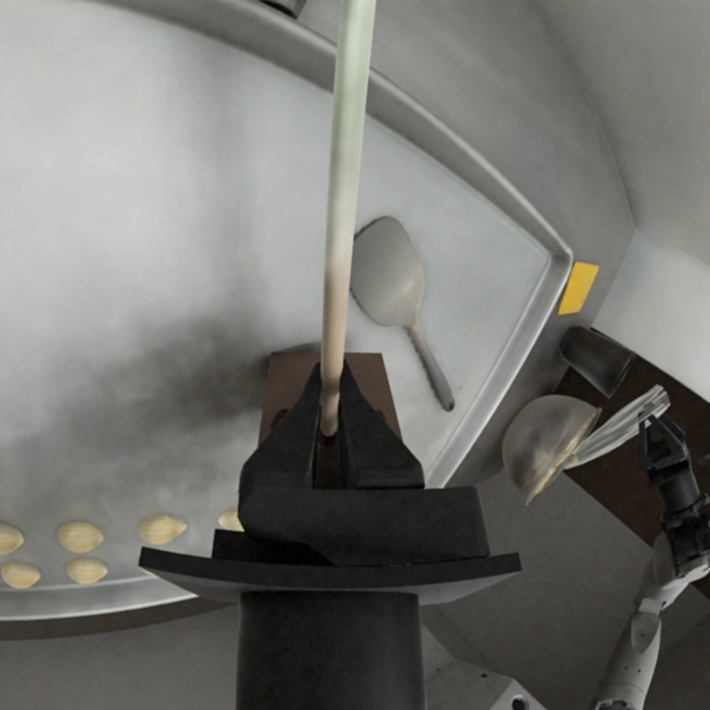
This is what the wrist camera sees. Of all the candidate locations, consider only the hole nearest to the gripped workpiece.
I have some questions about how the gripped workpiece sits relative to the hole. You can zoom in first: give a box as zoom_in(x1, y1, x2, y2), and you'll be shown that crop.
zoom_in(200, 280, 410, 490)
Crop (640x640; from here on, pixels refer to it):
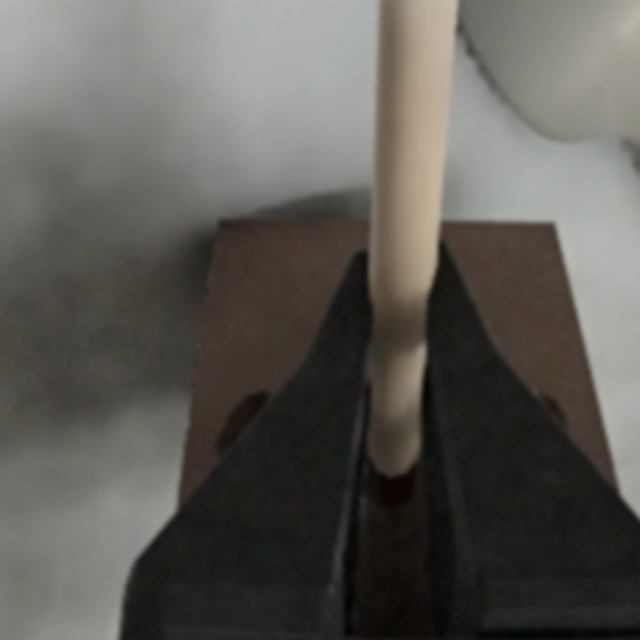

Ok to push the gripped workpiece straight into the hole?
Not yet. Tilt the gripped workpiece's back end 7° away from the camera, pivoting on its leading end. Then push it straight in.

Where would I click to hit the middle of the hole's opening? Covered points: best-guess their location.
[395, 447]

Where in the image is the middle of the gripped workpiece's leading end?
[394, 440]

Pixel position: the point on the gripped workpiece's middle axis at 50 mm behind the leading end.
[405, 219]

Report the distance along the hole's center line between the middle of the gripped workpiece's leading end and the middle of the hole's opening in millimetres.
1.3 mm

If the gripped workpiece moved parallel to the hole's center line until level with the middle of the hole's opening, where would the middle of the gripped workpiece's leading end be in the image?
[394, 446]

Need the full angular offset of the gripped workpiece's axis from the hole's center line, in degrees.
7°
